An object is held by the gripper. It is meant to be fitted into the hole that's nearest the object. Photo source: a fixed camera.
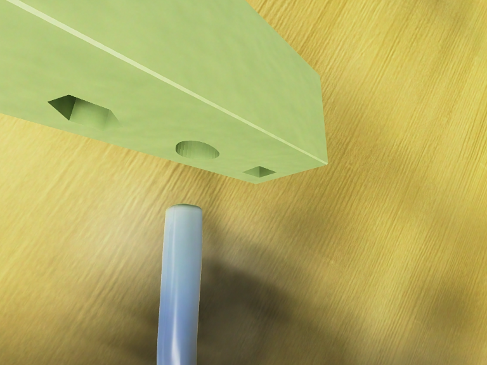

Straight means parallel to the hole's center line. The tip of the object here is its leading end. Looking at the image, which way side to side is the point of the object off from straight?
Left

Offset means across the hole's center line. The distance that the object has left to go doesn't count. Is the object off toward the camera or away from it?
away

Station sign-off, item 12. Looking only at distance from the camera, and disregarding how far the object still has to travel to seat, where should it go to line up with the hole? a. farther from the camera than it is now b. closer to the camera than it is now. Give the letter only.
b

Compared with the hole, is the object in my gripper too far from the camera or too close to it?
It's too far from the camera.

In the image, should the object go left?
No

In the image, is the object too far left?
Yes
